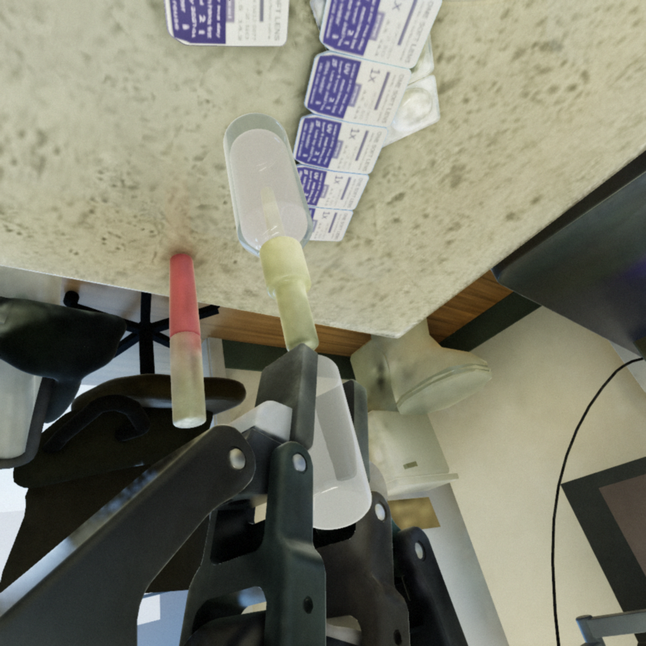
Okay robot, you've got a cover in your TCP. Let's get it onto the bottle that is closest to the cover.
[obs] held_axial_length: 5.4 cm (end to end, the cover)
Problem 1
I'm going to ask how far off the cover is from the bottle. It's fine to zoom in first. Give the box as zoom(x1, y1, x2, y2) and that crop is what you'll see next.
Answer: zoom(200, 270, 390, 460)
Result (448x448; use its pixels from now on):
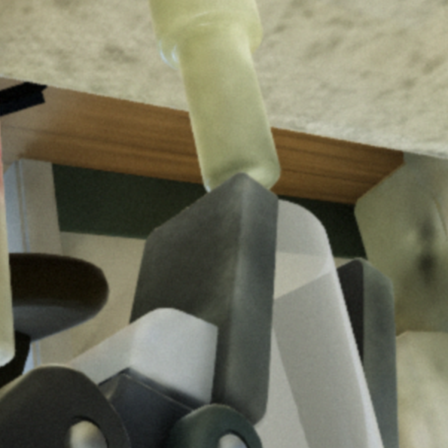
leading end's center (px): (260, 252)
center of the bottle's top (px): (244, 183)
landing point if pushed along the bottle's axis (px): (249, 201)
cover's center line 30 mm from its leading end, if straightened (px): (304, 445)

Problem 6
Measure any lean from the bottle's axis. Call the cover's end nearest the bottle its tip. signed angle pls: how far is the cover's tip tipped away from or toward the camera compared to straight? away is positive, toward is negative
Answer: +26°

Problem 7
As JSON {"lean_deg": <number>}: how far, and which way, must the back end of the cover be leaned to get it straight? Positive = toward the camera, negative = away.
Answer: {"lean_deg": -26}

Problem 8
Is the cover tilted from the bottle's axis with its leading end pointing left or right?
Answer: right

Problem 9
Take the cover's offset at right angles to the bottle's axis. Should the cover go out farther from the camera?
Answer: No

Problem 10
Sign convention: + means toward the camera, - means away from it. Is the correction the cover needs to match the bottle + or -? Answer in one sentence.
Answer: The correction is +.
